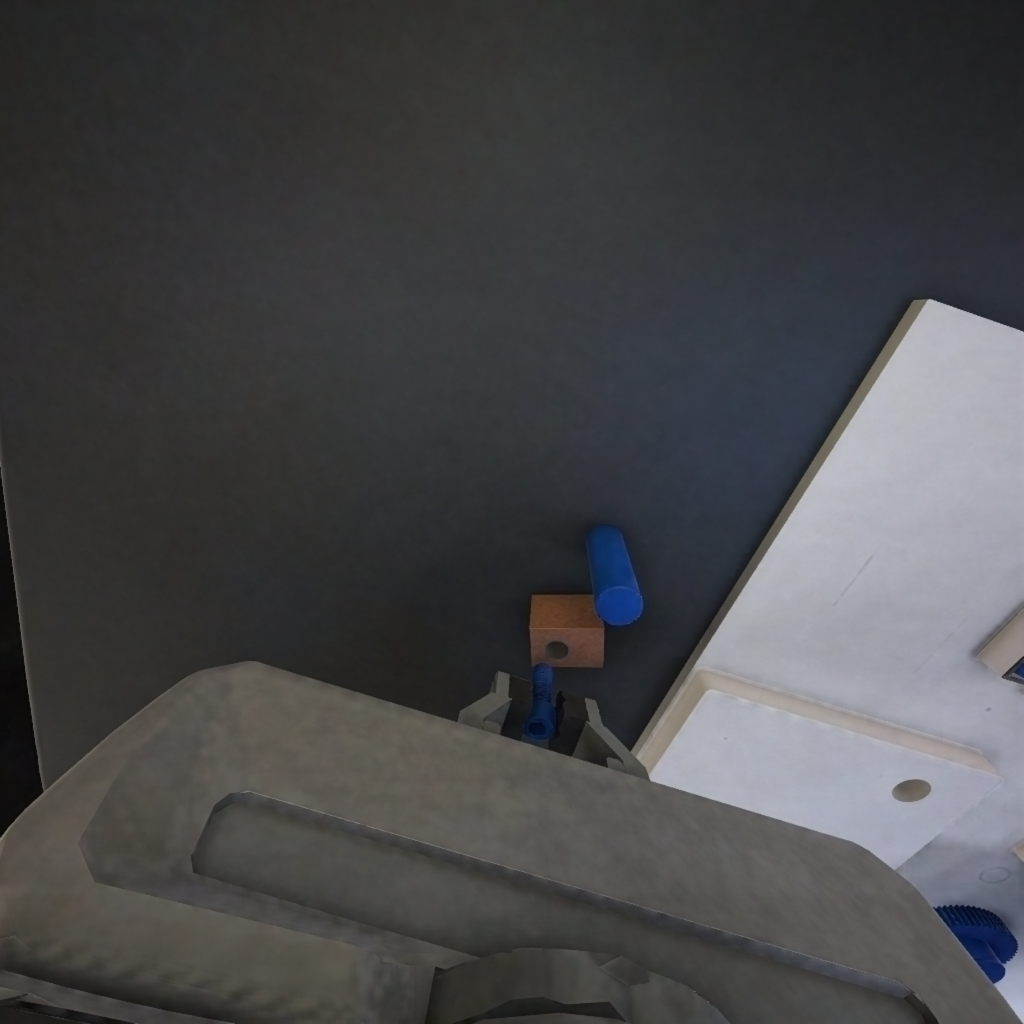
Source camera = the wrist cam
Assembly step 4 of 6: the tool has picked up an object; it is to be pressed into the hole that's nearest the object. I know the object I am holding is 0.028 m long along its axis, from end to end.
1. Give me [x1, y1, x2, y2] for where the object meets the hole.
[480, 600, 620, 740]
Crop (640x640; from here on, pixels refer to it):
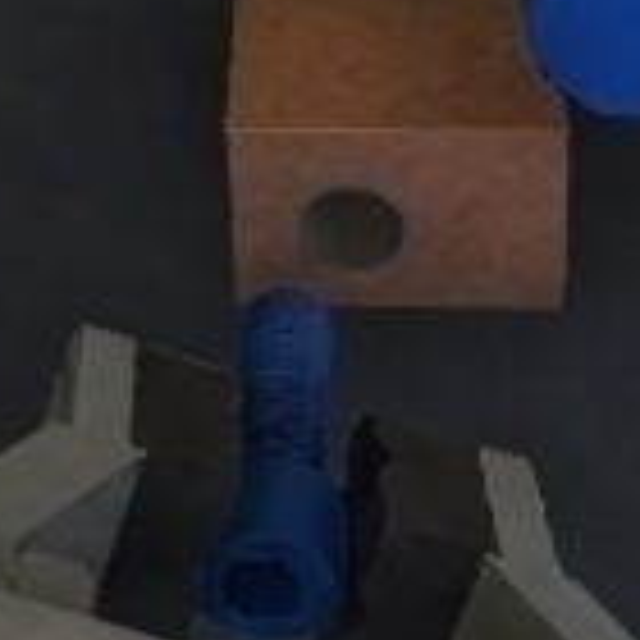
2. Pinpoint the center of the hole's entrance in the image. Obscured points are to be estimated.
(351, 229)
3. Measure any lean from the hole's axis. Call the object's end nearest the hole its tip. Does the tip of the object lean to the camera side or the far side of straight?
It leans to the camera side, by 3.8°.
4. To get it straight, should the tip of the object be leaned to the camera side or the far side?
Lean it 3.8° to the far side.
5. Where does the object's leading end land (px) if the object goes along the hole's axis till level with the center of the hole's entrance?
(290, 268)
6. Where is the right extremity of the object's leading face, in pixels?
(334, 322)
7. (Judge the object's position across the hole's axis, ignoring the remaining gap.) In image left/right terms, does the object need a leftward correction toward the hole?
No
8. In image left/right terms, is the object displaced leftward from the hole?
Yes
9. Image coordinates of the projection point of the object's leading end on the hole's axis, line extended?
(351, 280)
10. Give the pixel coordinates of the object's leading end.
(289, 319)
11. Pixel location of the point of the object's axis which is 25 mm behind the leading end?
(274, 556)
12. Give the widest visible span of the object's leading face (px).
89 px
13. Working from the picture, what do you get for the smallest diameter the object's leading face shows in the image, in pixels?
63 px
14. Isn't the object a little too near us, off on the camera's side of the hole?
No
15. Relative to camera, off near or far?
Far
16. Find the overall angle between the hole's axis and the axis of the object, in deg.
4.2°
